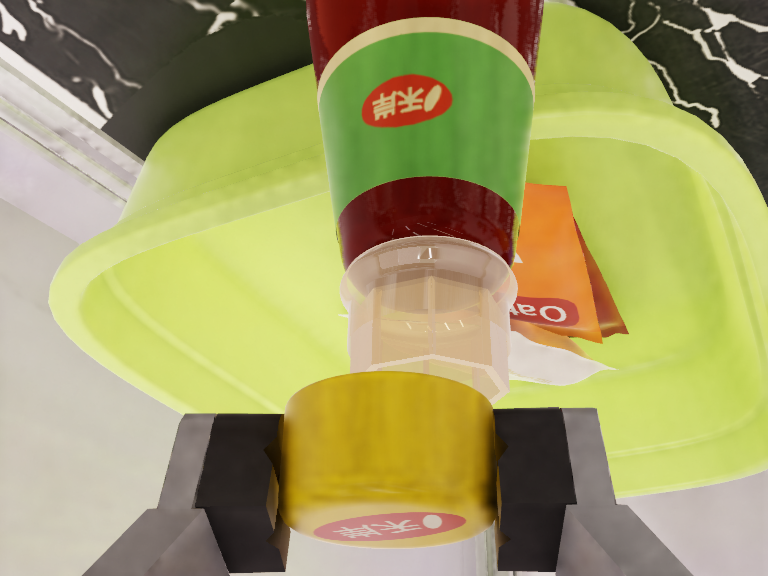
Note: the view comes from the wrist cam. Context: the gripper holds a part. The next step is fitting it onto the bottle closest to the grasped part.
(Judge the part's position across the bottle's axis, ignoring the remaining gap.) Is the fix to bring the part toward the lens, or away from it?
Away from the lens, 7 mm.
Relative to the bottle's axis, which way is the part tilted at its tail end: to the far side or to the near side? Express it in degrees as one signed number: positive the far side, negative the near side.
1
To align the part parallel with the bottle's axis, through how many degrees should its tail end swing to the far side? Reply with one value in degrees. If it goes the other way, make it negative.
-1
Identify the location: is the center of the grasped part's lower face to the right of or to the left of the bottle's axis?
Left
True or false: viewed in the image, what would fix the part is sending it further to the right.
True
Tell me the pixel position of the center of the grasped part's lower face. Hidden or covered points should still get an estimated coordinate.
(389, 413)
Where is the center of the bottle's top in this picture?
(430, 390)
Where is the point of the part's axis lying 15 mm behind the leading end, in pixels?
(388, 513)
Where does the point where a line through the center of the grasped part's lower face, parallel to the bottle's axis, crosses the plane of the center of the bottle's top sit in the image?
(389, 371)
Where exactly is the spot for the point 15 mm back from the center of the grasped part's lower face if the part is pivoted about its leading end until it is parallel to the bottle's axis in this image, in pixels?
(387, 512)
